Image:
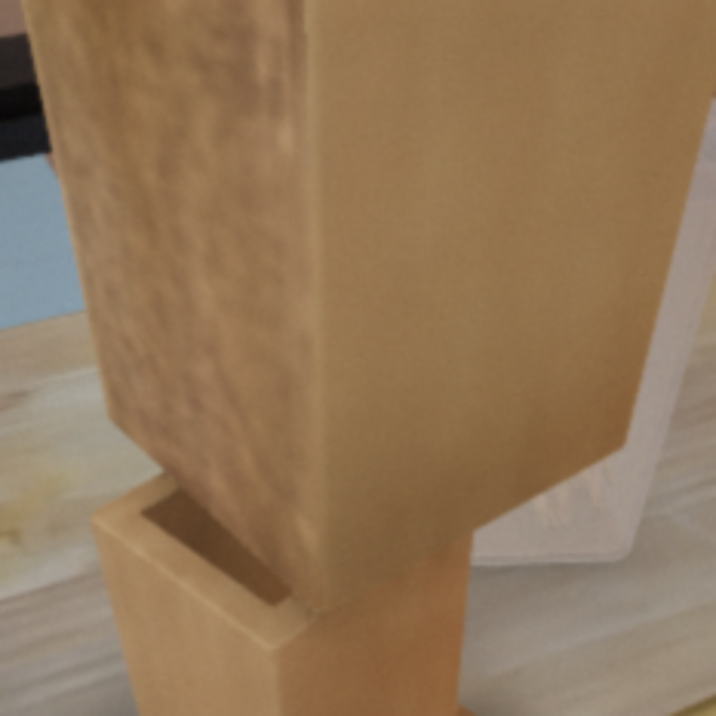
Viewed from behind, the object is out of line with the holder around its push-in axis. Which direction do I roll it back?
Counterclockwise
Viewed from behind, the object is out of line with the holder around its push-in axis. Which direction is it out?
Clockwise
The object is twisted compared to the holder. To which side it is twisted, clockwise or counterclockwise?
Clockwise
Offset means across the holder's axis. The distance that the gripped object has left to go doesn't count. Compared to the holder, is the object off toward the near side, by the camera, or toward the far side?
Toward the far side, 8.9 mm.
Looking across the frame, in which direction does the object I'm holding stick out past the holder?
To the right.
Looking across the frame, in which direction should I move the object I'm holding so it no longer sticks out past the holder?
To the left.
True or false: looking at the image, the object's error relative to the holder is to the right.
True
